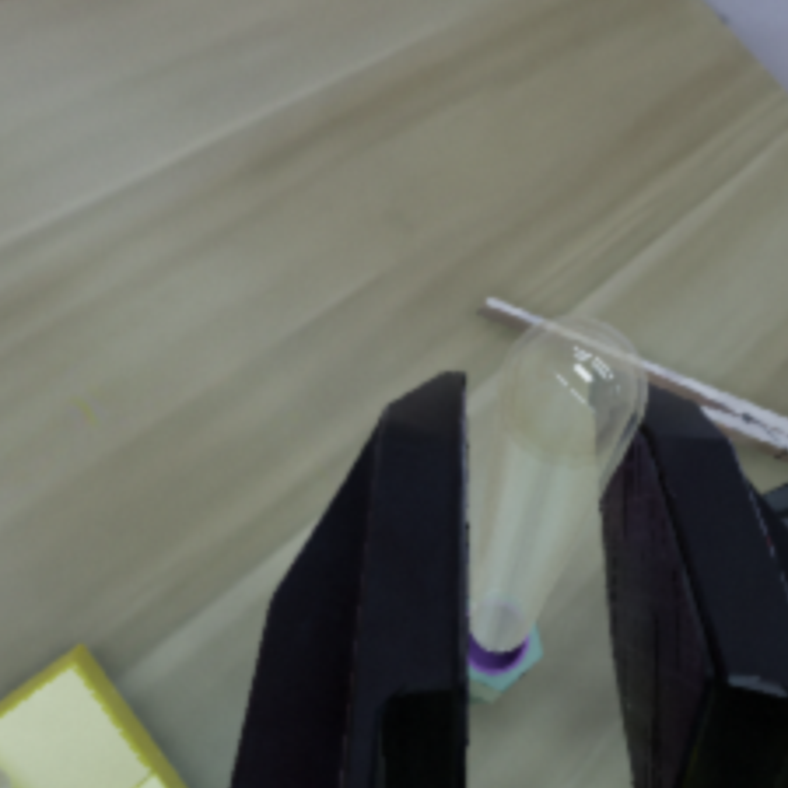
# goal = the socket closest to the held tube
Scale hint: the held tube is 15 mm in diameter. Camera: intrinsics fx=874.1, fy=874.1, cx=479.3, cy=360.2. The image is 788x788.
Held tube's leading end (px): [499, 620]
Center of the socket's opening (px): [493, 636]
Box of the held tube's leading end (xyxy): [468, 588, 530, 652]
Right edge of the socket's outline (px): [524, 636]
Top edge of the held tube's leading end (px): [499, 588]
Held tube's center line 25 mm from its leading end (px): [504, 602]
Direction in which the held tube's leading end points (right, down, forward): [-0.03, 0.42, 0.91]
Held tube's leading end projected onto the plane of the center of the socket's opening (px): [495, 629]

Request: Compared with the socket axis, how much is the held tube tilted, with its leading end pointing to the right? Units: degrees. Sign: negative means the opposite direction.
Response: 1

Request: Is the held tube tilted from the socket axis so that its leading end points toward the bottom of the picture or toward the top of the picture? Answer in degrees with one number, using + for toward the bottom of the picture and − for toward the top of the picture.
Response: 1

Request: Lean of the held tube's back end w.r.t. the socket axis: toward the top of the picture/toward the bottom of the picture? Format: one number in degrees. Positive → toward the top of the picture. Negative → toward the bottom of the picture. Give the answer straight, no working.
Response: 1

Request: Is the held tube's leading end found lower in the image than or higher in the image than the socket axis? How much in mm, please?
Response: 1.8 mm higher
